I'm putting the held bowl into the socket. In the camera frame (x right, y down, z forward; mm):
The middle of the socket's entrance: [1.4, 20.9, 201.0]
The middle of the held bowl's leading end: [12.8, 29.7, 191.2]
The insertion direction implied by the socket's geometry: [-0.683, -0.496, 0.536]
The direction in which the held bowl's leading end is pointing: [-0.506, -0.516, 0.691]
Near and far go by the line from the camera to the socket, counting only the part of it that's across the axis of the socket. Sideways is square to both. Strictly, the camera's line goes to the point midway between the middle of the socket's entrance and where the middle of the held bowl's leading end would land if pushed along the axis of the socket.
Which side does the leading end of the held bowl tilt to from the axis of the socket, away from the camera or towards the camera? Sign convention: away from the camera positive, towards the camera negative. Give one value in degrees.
+11
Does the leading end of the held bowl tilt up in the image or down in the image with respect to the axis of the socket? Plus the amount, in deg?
8° up
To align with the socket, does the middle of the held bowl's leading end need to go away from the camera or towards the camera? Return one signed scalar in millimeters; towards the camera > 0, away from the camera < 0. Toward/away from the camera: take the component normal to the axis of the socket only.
0
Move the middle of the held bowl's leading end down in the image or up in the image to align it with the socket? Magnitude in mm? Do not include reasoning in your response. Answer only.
0 mm
